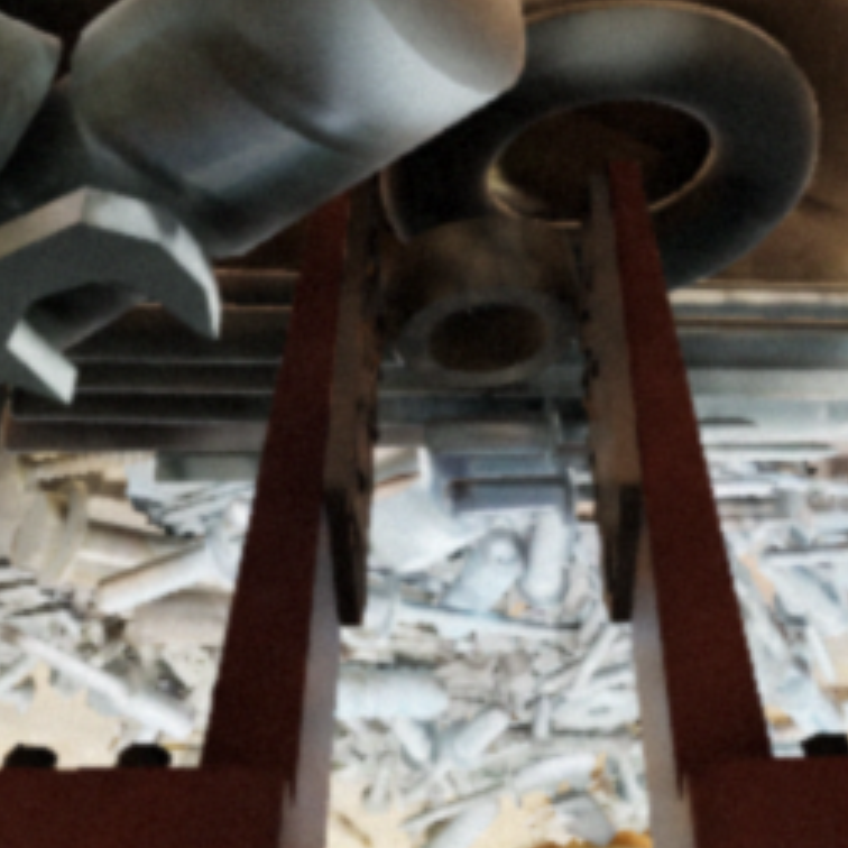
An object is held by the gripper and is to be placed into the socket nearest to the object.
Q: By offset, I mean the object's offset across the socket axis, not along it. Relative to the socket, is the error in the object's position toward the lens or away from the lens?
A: Away from the lens

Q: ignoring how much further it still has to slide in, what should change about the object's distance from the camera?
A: make it closer

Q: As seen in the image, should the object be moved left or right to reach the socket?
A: Right
